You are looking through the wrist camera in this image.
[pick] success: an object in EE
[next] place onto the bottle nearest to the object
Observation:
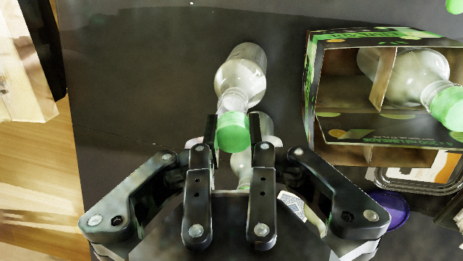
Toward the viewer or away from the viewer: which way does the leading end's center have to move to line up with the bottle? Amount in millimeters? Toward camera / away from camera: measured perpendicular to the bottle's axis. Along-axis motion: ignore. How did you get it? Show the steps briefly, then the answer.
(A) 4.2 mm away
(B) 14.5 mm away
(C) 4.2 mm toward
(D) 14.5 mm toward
Leading end at [233, 125], bottle at [229, 115]
Gap along the axis ≈ 3.6 mm
Pushed straight on, it lands at [234, 122]
Its miss has a component of 5.1 px away from the viewer
Scale that way ≈ 1.2 px/mm
Offset = 5.1 / 1.2 = 4.2 mm
Answer: C

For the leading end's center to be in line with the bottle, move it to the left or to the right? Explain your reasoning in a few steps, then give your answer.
Leading end at [233, 125], bottle at [229, 115]
Gap along the axis ≈ 3.6 mm
Pushed straight on, it lands at [234, 122]
Its miss has a component of 6.8 px to the right
Scale that way ≈ 1.35 px/mm
Offset = 6.8 / 1.35 = 5.0 mm
Answer: Left

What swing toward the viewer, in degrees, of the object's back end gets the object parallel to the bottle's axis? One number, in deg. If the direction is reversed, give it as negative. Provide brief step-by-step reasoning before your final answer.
Leading end at [233, 125]
10 mm back along its center line: [233, 133]
If it were straight, that would be at [231, 131]
The difference has a component of 1.2 px away from the viewer
At about 1.23 px/mm, that's 1.2 / 1.23 = 1.0 mm
Its back end leans asin(1.0 / 10) = 6° that way, so its leading end points toward the viewer
Answer: 6

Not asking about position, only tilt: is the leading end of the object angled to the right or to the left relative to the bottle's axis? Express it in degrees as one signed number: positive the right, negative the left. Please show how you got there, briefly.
Leading end at [233, 125]
10 mm back along its center line: [233, 133]
If it were straight, that would be at [231, 131]
The difference has a component of 2.3 px to the right
At about 1.43 px/mm, that's 2.3 / 1.43 = 1.6 mm
Its back end leans asin(1.6 / 10) = 9° that way, so its leading end points to the left
Answer: -9
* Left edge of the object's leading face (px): [216, 121]
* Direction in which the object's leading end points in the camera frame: [0.01, -0.60, 0.80]
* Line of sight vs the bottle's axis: 27 deg
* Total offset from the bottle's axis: 6.6 mm
